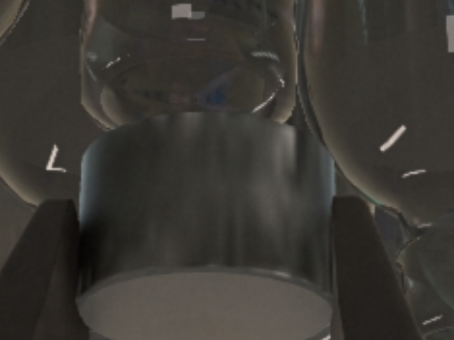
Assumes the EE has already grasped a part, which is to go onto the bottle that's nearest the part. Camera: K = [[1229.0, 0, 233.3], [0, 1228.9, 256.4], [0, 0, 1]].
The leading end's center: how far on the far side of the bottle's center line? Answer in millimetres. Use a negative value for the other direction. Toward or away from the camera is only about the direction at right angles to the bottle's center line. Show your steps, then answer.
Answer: Leading end at (208, 171), bottle at (188, 103)
Gap along the axis ≈ 9.1 mm
Pushed straight on, it lands at (208, 99)
Its miss has a component of 3.8 px towards the camera
Scale that way ≈ 4.35 px/mm
Offset = 3.8 / 4.35 = 0.9 mm
Answer: -0.9
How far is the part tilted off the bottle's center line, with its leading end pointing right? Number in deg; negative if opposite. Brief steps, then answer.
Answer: Leading end at (208, 171)
10 mm back along its center line: (207, 255)
If it were straight, that would be at (207, 255)
The difference has a component of 0.4 px left
At about 9.28 px/mm, that's 0.4 / 9.28 = 0.0 mm
Its back end leans asin(0.0 / 10) = 0° that way
Answer: 0
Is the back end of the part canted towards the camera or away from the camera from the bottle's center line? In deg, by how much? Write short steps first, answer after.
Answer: Leading end at (208, 171)
10 mm back along its center line: (207, 255)
If it were straight, that would be at (207, 255)
The difference has a component of 0.5 px away from the camera
At about 3.53 px/mm, that's 0.5 / 3.53 = 0.1 mm
Its back end leans asin(0.1 / 10) = 1° that way, so its leading end points towards the camera
Answer: Away, 1°
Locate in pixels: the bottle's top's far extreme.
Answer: (188, 152)
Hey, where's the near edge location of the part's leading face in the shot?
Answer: (210, 111)
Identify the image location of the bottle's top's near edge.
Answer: (188, 45)
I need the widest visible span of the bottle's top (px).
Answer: 214 px
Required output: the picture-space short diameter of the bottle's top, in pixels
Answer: 106 px
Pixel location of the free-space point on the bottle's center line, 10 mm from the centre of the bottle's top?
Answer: (187, 182)
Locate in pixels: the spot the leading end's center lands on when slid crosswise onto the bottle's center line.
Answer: (187, 174)
